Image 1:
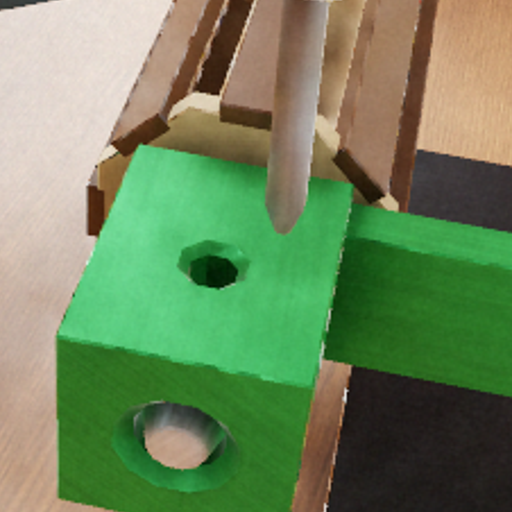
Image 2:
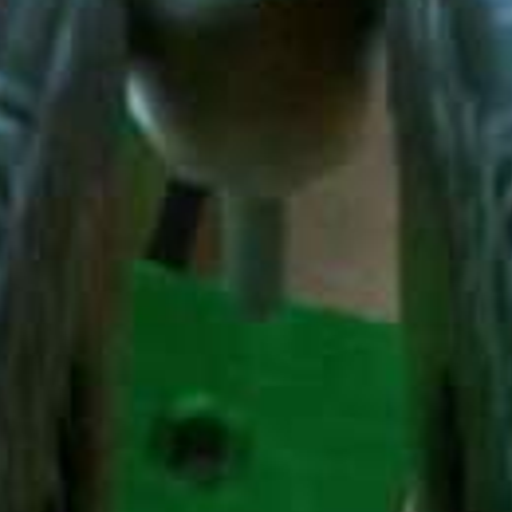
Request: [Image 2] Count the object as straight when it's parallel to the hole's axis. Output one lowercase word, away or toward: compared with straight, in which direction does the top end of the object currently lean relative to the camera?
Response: toward
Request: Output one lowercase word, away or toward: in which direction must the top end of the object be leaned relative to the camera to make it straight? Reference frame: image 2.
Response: away
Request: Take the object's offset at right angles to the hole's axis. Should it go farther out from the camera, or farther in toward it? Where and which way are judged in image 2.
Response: Farther in toward the camera, 7 mm.
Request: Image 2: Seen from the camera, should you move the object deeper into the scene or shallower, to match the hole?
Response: Shallower
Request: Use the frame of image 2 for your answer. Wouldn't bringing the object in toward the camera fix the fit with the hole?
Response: Yes
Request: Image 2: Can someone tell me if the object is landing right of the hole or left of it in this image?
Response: It's landing right of it.
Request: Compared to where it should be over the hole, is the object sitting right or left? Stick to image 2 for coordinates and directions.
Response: right
